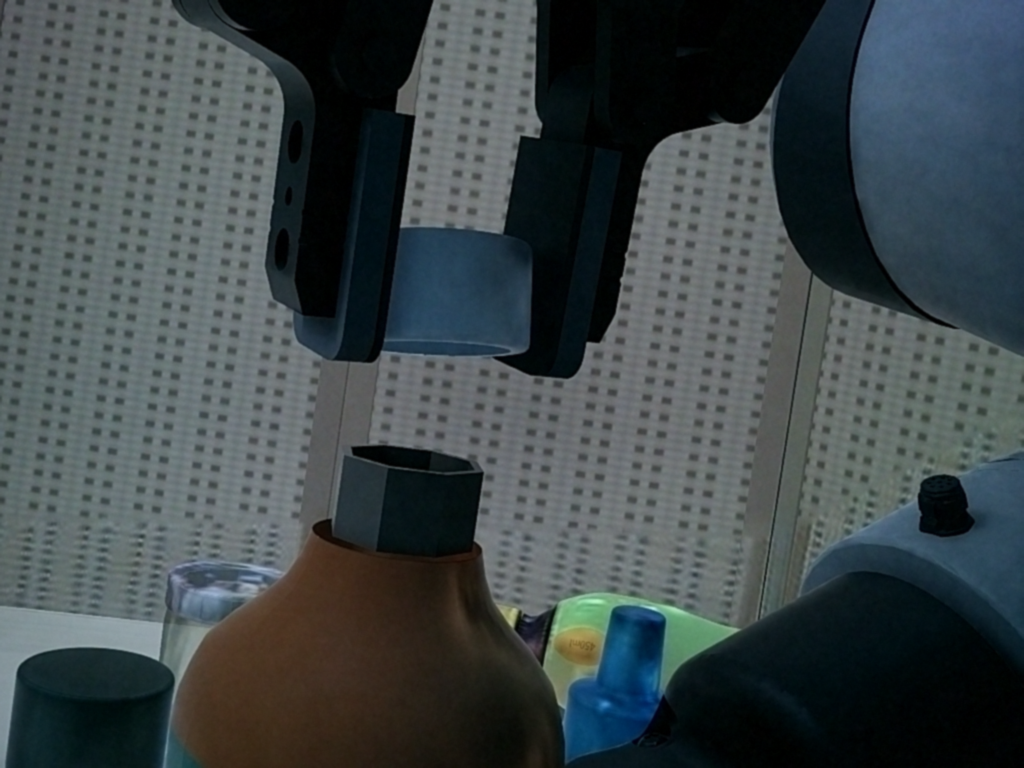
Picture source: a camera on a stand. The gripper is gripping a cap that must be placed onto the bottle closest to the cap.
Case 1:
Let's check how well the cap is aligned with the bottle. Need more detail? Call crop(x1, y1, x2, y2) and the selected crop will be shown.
crop(260, 180, 630, 550)
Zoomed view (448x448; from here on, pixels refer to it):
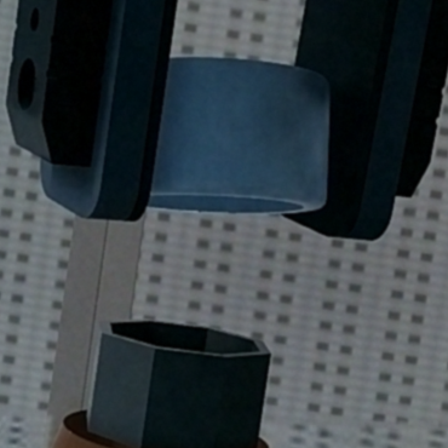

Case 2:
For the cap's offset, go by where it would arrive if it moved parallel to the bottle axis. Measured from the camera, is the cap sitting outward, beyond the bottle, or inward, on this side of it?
Inward

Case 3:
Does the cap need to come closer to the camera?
No.

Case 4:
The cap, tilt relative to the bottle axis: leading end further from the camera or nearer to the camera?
Nearer

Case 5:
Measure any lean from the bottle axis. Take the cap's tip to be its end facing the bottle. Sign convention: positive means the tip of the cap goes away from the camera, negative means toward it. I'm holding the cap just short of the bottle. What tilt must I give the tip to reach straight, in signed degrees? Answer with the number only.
11

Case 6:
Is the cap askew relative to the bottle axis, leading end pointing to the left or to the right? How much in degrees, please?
Right, 6 degrees

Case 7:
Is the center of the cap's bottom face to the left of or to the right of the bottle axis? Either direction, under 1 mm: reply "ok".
Right

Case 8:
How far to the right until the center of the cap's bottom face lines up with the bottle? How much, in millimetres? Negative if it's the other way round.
-1

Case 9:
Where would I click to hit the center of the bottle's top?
(184, 336)

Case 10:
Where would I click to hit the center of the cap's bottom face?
(214, 204)

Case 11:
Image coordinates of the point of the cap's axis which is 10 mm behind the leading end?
(217, 128)

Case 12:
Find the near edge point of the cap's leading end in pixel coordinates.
(213, 193)

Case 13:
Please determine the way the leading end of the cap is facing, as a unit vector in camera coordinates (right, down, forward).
[-0.03, 1.00, -0.07]

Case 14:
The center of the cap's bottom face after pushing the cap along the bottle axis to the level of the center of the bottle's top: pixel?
(194, 342)
